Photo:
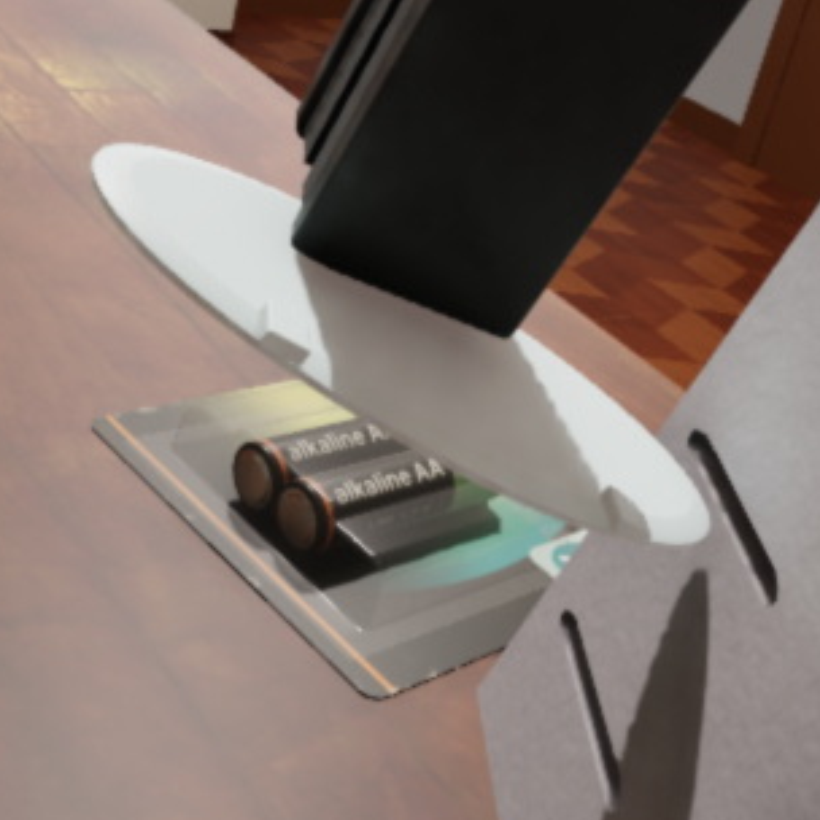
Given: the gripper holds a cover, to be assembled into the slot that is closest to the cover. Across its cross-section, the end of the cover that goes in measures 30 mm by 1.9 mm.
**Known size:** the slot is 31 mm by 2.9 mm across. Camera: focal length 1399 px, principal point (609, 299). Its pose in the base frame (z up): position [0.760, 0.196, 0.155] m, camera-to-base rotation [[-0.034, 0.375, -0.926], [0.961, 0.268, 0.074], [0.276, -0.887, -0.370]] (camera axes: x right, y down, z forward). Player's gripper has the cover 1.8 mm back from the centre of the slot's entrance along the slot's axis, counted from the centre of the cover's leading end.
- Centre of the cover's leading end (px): (702, 505)
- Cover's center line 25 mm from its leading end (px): (512, 398)
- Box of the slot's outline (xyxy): [689, 430, 777, 604]
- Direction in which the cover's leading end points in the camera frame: [0.76, 0.48, 0.44]
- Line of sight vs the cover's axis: 57°
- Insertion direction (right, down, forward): [0.82, 0.42, 0.39]
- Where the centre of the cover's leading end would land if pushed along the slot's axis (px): (716, 511)
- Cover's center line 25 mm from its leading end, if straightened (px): (498, 412)
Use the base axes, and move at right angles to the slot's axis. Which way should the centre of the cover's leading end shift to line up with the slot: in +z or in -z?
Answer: +z
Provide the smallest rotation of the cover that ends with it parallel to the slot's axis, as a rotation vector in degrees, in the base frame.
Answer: [5, 1, -2]
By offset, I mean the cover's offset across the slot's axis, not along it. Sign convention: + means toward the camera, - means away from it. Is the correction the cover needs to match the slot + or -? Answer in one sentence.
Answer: The correction is +.
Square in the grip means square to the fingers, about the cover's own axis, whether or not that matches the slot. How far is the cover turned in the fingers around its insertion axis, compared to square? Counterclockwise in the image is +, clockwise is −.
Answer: 6°
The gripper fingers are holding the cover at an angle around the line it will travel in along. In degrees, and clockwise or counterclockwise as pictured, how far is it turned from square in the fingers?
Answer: 6 degrees, counterclockwise
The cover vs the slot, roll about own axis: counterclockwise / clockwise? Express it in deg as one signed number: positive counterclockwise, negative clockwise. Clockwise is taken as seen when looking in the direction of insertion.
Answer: -1
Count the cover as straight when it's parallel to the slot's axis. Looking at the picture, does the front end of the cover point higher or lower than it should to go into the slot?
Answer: lower
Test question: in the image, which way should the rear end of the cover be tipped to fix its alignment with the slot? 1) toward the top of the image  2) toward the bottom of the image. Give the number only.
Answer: 2
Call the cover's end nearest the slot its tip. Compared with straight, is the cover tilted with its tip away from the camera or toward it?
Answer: It's tilted with its tip away from the camera.
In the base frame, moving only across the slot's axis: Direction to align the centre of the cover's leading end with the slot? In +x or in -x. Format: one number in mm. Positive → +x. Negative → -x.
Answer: 1.5
